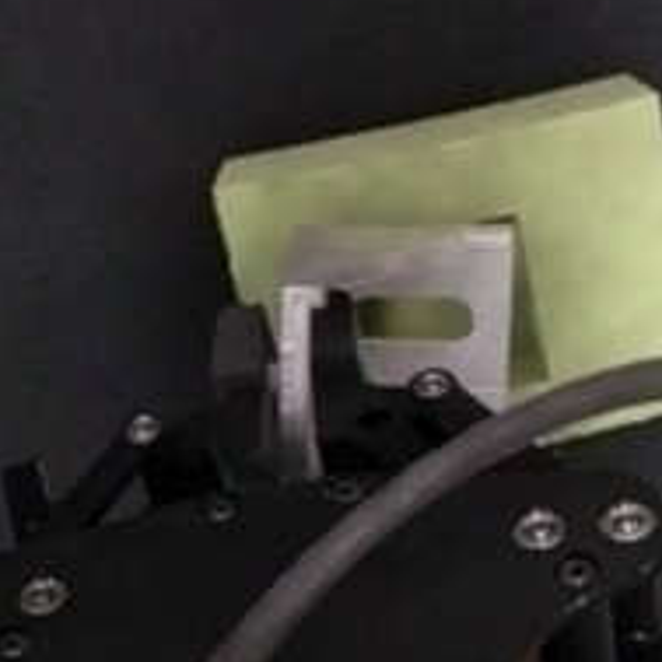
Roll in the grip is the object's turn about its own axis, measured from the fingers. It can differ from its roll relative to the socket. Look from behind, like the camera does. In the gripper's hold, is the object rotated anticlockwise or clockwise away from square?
It's rotated clockwise by 12 degrees.

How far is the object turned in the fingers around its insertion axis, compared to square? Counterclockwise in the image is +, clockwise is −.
-12°

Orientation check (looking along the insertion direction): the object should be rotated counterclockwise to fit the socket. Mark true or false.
True

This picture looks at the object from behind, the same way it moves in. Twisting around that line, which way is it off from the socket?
Clockwise.

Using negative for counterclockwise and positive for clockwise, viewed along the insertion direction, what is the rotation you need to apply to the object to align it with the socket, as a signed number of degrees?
-13°

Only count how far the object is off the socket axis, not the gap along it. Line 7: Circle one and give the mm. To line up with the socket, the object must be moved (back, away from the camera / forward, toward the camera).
Back, away from the camera, 7 mm

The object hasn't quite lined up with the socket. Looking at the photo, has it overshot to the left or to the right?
It has overshot to the left.

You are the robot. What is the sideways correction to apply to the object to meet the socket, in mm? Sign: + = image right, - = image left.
+5 mm
